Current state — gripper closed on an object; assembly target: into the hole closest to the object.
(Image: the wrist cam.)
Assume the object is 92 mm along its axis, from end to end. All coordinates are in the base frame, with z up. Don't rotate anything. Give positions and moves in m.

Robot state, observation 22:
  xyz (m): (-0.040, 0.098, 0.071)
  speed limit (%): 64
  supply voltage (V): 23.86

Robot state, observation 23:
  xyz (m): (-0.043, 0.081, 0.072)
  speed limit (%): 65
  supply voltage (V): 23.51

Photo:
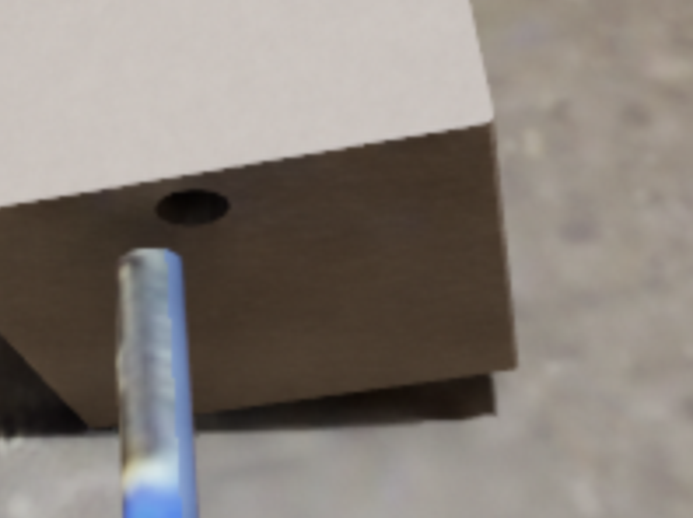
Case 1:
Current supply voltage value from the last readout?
23.51 V
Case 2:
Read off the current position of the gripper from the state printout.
(-0.043, 0.081, 0.072)
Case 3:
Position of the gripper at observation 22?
(-0.040, 0.098, 0.071)
